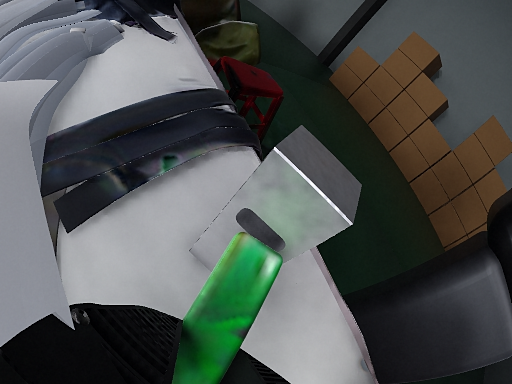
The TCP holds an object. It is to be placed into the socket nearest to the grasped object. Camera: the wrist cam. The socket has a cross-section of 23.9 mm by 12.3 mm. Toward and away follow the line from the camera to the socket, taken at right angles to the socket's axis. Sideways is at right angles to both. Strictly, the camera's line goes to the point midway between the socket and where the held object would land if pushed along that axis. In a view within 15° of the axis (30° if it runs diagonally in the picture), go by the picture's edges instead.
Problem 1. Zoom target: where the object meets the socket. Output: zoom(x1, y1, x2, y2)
zoom(80, 114, 350, 384)
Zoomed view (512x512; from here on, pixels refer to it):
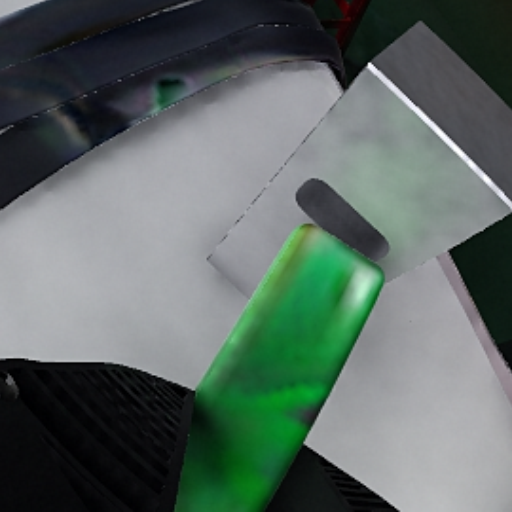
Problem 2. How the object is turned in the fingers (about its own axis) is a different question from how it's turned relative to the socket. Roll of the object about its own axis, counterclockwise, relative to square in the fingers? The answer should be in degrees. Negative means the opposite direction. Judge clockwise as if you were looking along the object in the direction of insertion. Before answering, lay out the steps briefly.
Across its leading end, its midline runs from (302, 222) to (382, 272)
Square in the fingers, that would run from (304, 220) to (379, 273)
So it's rolled about 7° counterclockwise
Answer: 7
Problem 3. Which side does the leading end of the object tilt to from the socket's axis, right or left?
Left
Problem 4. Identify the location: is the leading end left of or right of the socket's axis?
Right
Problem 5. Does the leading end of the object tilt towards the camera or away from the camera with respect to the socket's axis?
Towards
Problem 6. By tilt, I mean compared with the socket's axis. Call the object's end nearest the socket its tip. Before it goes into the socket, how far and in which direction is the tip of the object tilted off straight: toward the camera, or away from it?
14° toward the camera
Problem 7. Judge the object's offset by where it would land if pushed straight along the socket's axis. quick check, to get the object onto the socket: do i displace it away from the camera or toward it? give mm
toward the camera, 4.0 mm
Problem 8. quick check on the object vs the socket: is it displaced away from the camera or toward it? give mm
away from the camera, 4.0 mm
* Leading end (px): (342, 247)
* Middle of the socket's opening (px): (341, 223)
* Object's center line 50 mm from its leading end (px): (224, 449)
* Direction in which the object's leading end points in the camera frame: [0.45, -0.69, 0.56]
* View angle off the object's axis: 67°
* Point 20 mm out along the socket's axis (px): (292, 286)
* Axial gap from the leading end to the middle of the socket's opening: 2.2 mm
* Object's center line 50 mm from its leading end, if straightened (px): (201, 434)
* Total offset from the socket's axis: 5.3 mm
